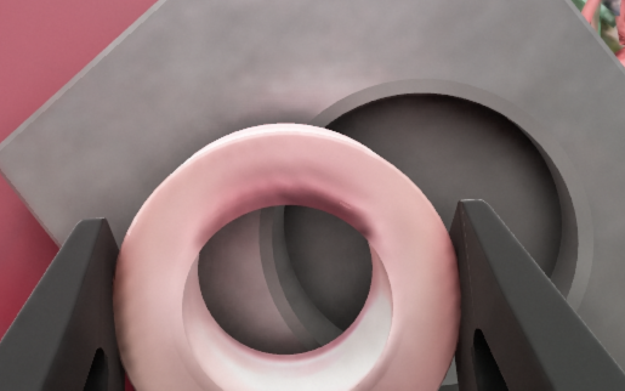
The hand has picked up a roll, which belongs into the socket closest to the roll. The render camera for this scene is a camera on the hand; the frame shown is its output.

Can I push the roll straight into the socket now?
Not yet. Swing the roll's back end 10° to the left and 5° away from the viewer, pivoting on its leading end. Shift the roll 19 mm to the right and 8 mm toward the viewer. Then slide it straight in.
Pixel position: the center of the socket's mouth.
x=419, y=243
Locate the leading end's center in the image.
x=285, y=270
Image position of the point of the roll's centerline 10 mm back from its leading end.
x=286, y=289
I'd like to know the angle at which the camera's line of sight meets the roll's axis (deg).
15
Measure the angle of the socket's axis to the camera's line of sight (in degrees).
15
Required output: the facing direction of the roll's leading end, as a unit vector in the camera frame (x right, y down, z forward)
[-0.01, -0.09, 1.00]
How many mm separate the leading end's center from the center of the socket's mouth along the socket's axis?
6 mm
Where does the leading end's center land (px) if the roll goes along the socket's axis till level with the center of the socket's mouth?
x=291, y=259
